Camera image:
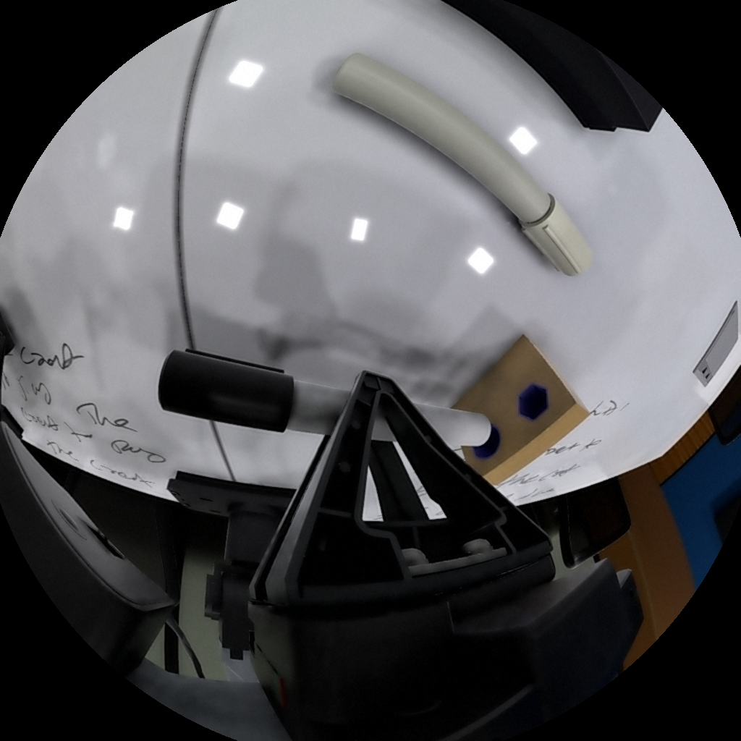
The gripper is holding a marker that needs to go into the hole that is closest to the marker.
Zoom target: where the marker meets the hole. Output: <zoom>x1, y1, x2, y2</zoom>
<zoom>390, 360, 530, 500</zoom>
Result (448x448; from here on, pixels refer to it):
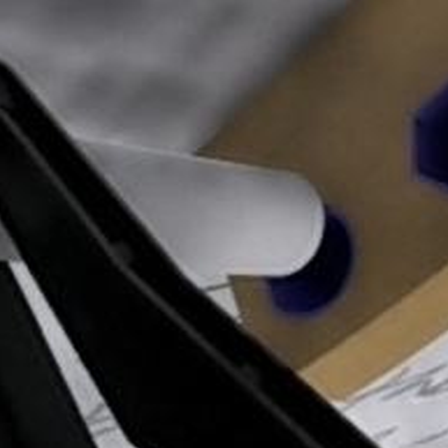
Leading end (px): (287, 224)
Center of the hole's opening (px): (306, 262)
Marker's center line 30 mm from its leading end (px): (155, 211)
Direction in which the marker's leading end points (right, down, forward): [0.87, 0.20, 0.45]
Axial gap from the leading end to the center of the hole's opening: 12.6 mm
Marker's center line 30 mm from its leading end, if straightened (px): (157, 184)
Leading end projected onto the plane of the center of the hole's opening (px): (330, 237)
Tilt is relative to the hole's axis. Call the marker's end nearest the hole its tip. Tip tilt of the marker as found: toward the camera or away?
As found, the tip is tilted 2° away from the camera.
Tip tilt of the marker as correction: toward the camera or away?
As correction, the tip should be tilted 2° toward the camera.
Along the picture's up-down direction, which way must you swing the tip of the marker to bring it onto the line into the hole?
Downward
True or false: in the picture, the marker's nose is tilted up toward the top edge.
True
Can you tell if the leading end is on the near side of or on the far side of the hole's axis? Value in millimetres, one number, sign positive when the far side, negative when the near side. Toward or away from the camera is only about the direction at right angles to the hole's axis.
-3.7
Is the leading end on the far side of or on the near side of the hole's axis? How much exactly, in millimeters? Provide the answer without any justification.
Near side, 3.7 mm
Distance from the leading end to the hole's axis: 6.4 mm
